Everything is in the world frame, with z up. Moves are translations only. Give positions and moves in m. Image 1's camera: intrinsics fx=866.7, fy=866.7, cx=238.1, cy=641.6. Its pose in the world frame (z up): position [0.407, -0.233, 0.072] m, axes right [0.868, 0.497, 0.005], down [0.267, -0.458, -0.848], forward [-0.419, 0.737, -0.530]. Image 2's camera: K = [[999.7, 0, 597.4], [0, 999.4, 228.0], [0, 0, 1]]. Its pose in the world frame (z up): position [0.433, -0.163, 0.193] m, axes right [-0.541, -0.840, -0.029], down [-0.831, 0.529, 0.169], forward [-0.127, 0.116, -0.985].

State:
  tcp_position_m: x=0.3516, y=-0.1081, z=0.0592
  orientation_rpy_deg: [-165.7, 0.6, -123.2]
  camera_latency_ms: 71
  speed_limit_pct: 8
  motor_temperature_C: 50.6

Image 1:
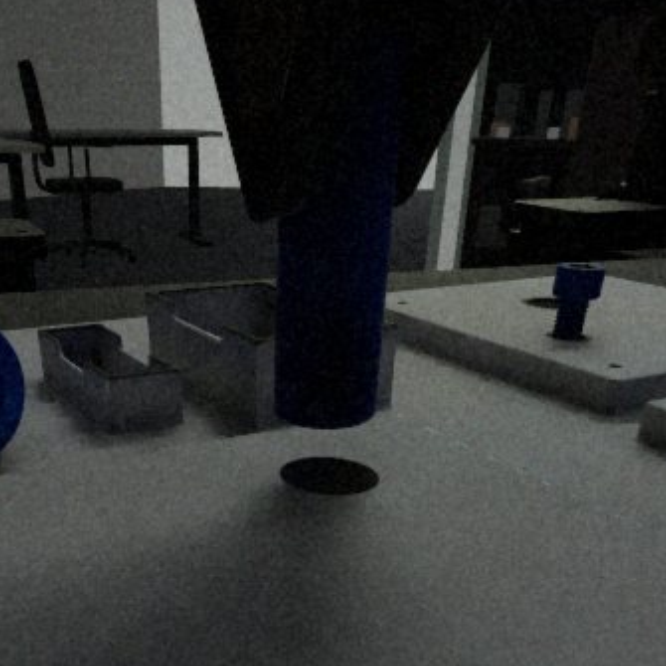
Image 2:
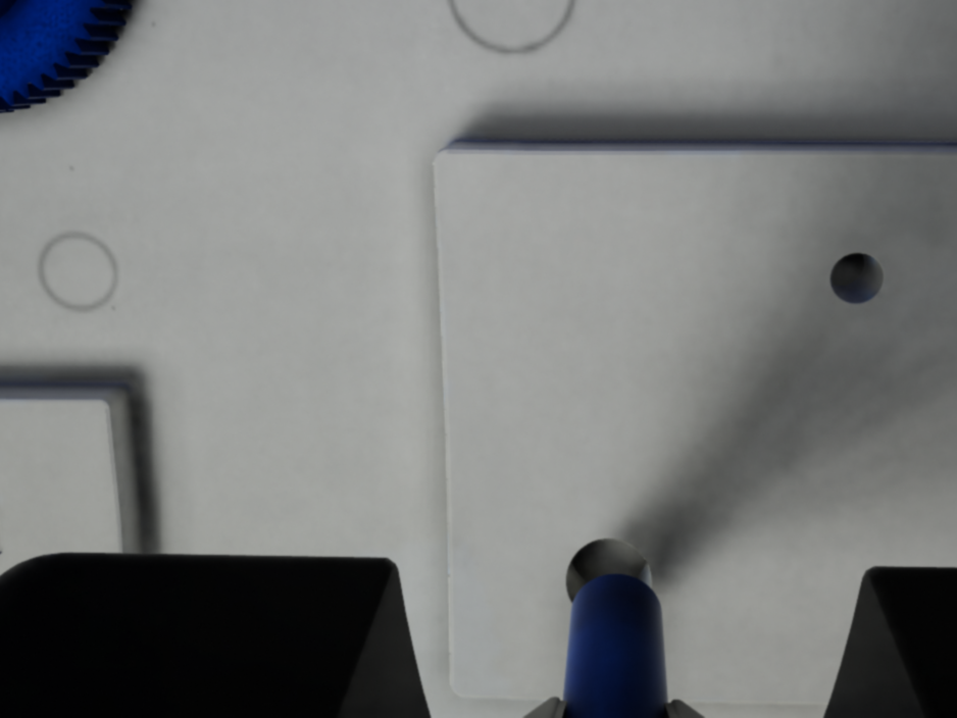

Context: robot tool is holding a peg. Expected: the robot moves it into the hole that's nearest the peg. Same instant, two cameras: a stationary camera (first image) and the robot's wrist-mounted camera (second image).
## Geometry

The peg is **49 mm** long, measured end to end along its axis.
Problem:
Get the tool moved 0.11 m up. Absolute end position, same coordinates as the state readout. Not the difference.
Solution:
x=0.3516, y=-0.1081, z=0.1692
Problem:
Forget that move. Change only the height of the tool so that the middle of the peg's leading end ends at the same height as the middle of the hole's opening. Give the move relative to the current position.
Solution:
x=0.0000, y=0.0000, z=-0.0102
